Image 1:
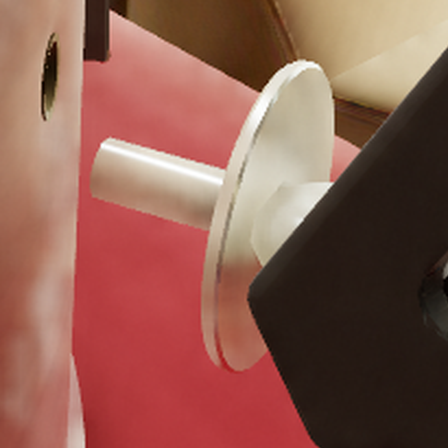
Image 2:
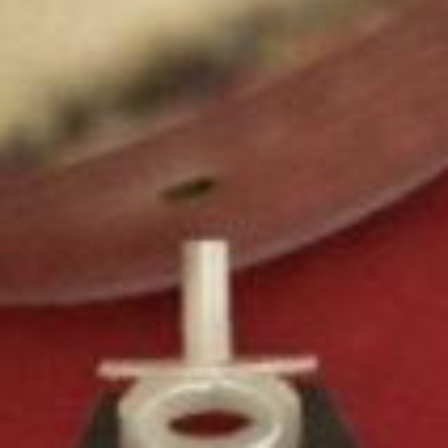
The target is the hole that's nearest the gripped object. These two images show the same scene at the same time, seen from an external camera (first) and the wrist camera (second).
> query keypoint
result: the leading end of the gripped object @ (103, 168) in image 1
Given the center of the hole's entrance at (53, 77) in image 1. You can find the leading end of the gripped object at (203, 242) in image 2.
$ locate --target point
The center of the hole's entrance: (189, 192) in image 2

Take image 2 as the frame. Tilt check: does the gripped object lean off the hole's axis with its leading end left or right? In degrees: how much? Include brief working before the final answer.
Leading end at (203, 242)
20 mm back along its center line: (208, 398)
If it were straight, that would be at (252, 391)
The difference has a component of 44.3 px left
At about 8.1 px/mm, that's 44.3 / 8.1 = 5.5 mm
Its tail end leans asin(5.5 / 20) = 16° that way, so its leading end points right
Final answer: 16 degrees right
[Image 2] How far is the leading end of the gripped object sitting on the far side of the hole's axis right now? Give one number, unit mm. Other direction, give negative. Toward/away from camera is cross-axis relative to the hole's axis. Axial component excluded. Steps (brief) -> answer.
Image 2: leading end at (203, 242), hole at (189, 192)
Image 1: leading end at (103, 168), hole at (53, 77)
Let g be the gap along the axis, d the offset away from image 2's camera, and s the offset to the right in image 2
s ≈ -0.3 mm
In image 2 it looks 6.7 mm out along the axis: 0.97 g + 0.24 d = 6.7
In image 1 it looks 7.5 mm across the axis (down is positive): 0.98 d - 0.22 s = 7.5
Solving: g = 5.0 mm, d = 7.6 mm
Final answer: +7.6
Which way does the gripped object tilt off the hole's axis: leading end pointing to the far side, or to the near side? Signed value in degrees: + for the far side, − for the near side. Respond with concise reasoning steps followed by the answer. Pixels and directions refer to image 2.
If it were straight, the gripped object would be seen about 79° from end-on
It's seen about 85° from end-on
Its tail end leans 85 - 79 = 6° to the far side, so its leading end points to the near side
Final answer: -6
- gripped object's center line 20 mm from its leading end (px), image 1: (315, 229)
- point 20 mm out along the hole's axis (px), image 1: (278, 100)
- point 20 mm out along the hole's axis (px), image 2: (241, 348)
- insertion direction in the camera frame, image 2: [-0.30, -0.85, 0.44]
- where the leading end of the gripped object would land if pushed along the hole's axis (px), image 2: (192, 206)
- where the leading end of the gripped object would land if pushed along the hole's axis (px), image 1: (47, 162)
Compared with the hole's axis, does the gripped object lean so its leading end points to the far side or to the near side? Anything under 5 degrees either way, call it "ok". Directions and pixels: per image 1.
far side
